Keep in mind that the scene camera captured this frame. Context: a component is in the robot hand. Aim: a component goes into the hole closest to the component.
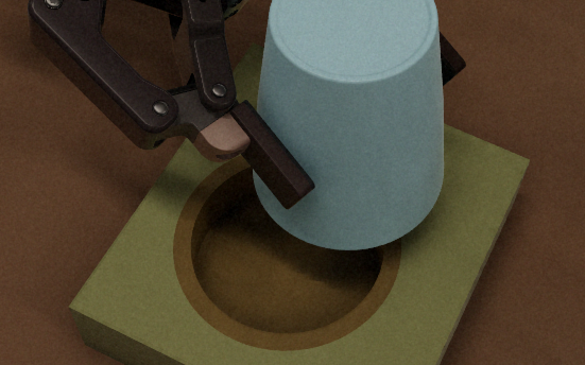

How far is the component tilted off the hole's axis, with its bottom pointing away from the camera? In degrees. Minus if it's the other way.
-2
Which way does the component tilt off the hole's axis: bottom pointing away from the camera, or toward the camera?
toward
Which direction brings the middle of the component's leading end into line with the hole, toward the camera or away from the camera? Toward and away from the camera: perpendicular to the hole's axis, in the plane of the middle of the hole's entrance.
toward
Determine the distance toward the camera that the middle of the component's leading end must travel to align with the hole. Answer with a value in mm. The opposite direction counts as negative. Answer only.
23.7
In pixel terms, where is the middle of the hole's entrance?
(288, 242)
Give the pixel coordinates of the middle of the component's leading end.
(348, 166)
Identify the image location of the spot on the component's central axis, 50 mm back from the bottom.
(351, 85)
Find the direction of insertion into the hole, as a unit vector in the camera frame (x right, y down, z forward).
[-0.06, 0.53, 0.84]
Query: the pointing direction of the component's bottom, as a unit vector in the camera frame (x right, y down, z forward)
[-0.03, 0.56, 0.83]
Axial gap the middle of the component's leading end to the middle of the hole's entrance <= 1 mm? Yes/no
no
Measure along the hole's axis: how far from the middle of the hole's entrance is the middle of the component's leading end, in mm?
19.2 mm
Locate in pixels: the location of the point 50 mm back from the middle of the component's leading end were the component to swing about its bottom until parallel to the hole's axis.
(356, 89)
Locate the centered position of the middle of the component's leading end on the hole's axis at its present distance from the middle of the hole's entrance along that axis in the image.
(288, 217)
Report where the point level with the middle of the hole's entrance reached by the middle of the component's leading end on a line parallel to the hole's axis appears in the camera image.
(345, 191)
